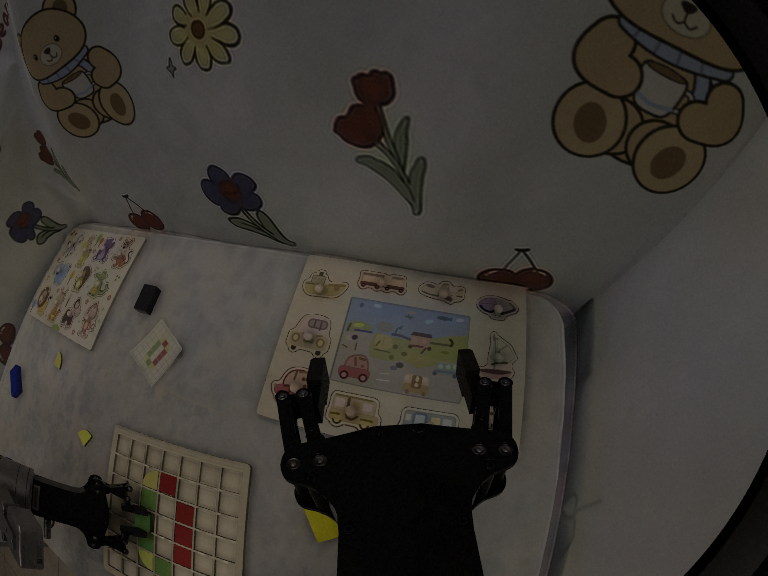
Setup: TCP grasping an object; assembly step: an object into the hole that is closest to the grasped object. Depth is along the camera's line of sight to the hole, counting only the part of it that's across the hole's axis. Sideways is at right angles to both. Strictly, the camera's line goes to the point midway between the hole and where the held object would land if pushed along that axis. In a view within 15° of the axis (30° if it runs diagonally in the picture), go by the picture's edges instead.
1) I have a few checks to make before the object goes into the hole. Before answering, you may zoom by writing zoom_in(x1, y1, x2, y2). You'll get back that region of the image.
zoom_in(90, 476, 190, 576)
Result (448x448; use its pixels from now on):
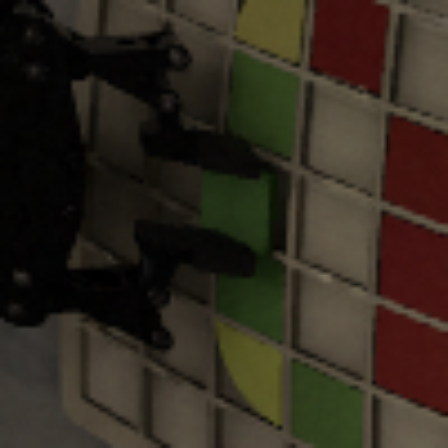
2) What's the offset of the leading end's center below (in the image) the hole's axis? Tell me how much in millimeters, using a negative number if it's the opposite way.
0.1
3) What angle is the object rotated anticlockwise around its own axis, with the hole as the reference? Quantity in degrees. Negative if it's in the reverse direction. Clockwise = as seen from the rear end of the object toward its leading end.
0
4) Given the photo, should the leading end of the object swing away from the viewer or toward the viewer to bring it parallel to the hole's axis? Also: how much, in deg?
toward, 1°
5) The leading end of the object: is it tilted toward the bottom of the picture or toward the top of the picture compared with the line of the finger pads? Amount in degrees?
Unclear from this view: probably between 75° up and 13° down. A closer look or another angle would help.
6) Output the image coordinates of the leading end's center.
(242, 199)
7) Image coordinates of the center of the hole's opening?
(253, 198)
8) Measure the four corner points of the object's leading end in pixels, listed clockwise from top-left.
(212, 144), (278, 174), (273, 255), (207, 223)
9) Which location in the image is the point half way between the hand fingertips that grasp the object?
(243, 207)
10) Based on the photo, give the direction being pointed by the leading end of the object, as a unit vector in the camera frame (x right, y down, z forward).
[0.01, 0.49, 0.87]
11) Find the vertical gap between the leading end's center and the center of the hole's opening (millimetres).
3.5 mm
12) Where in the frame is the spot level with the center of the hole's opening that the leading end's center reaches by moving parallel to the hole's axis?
(249, 199)
